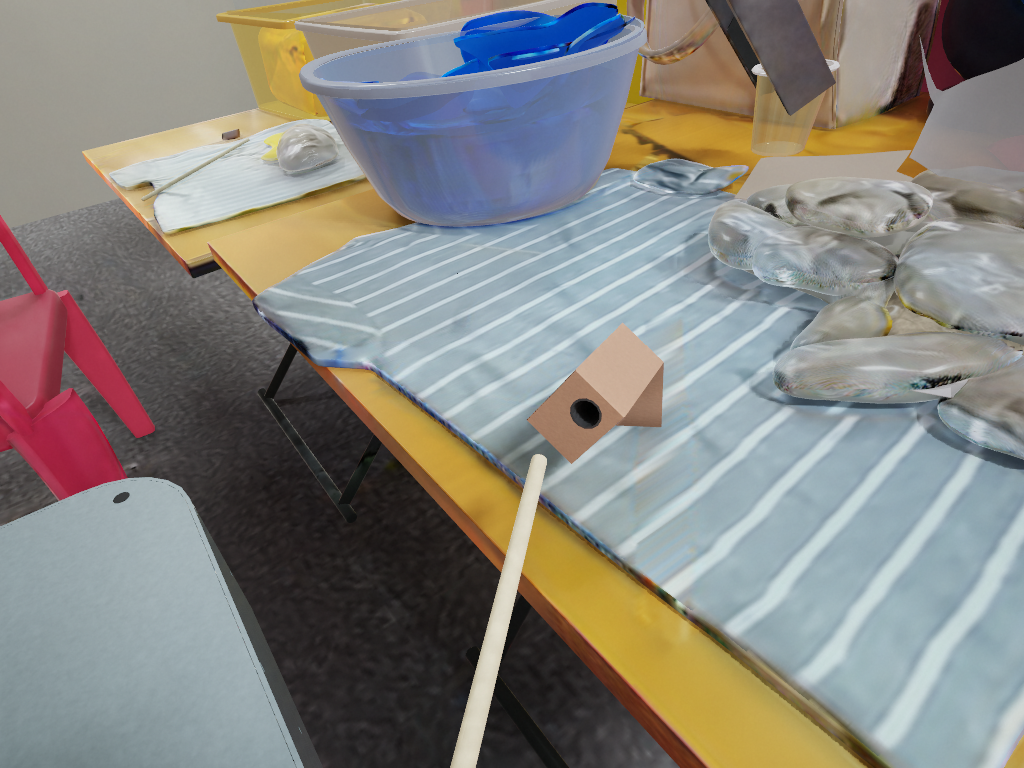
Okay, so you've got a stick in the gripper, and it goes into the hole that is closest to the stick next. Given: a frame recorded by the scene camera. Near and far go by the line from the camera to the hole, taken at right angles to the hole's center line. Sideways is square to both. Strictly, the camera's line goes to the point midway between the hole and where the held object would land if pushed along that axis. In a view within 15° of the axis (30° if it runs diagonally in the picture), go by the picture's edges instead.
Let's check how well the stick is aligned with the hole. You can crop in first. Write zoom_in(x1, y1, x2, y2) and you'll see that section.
zoom_in(470, 390, 630, 550)
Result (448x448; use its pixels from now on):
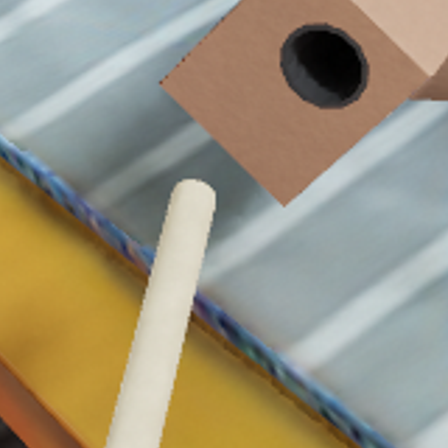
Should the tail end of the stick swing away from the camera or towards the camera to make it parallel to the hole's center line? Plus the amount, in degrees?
2° towards
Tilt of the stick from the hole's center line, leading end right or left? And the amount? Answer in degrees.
18° left
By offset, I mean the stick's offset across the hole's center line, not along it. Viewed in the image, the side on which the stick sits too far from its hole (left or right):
Left
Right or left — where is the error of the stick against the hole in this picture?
Left
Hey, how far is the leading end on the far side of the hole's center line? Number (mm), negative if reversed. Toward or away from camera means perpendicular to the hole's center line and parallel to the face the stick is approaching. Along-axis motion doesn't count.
+9.7
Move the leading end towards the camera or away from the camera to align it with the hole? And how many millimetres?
9.7 mm towards
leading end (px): (195, 189)
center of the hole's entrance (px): (323, 66)
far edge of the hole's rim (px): (301, 92)
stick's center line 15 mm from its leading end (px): (170, 292)
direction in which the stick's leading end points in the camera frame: [0.20, -0.58, 0.79]
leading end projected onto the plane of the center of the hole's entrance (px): (263, 110)
